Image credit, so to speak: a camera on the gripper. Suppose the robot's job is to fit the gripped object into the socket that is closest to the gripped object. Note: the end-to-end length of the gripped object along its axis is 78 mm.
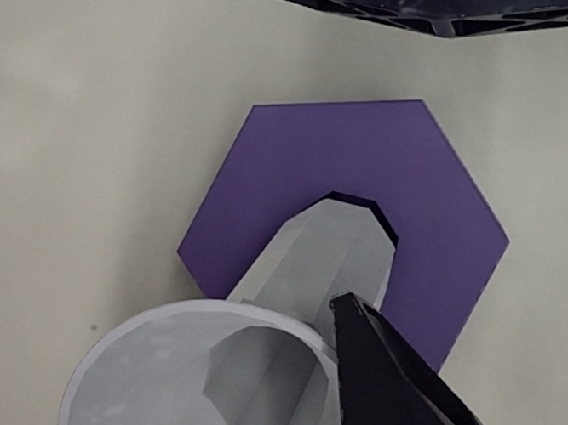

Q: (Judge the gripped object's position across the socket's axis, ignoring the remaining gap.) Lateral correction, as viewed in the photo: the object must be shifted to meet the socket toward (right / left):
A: Left
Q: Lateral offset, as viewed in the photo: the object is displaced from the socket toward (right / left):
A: Right
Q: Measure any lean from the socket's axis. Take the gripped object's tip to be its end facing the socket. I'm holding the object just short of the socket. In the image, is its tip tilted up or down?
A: Up
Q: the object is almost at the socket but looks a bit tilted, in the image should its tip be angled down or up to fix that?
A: its tip should be angled down.
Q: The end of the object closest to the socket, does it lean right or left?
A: It leans right.
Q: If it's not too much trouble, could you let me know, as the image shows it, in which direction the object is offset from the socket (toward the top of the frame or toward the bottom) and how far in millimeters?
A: Toward the top of the frame, 1.9 mm
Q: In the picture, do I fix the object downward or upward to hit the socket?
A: Fix it downward in the picture.
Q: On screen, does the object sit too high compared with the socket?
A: Yes
